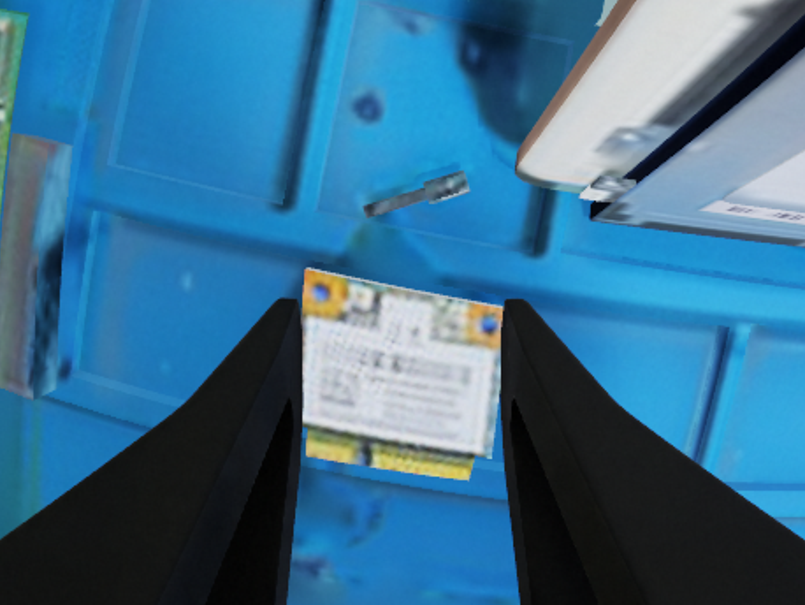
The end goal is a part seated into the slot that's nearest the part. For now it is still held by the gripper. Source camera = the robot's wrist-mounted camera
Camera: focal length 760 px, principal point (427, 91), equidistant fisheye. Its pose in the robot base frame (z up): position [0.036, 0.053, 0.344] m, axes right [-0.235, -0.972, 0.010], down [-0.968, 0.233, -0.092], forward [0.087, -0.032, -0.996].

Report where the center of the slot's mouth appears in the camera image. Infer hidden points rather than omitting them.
(394, 369)

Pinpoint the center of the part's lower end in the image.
(397, 375)

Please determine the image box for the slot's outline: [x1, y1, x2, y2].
[70, 209, 730, 489]

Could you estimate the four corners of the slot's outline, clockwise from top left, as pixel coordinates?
(92, 209), (730, 326), (689, 489), (70, 376)

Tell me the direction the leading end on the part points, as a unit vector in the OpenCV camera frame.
[-0.02, 0.16, 0.99]

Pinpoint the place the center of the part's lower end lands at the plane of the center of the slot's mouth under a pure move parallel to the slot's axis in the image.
(398, 367)

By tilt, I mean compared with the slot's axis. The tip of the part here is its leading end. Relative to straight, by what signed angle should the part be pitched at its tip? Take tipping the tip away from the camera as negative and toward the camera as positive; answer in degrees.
+4°

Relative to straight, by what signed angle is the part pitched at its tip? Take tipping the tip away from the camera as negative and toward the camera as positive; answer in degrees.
-4°

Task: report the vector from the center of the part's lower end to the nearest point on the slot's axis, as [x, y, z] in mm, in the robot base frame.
[-0.2, 0.6, 0.0]

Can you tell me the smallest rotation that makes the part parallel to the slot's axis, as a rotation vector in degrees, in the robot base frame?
[-2, -4, 0]

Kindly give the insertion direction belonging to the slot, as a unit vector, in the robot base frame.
[0.00, 0.00, -1.00]

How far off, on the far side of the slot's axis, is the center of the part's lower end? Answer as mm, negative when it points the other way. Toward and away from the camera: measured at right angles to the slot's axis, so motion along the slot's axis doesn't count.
0

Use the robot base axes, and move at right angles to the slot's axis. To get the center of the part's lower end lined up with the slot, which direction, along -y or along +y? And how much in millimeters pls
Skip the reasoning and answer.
1 mm +y
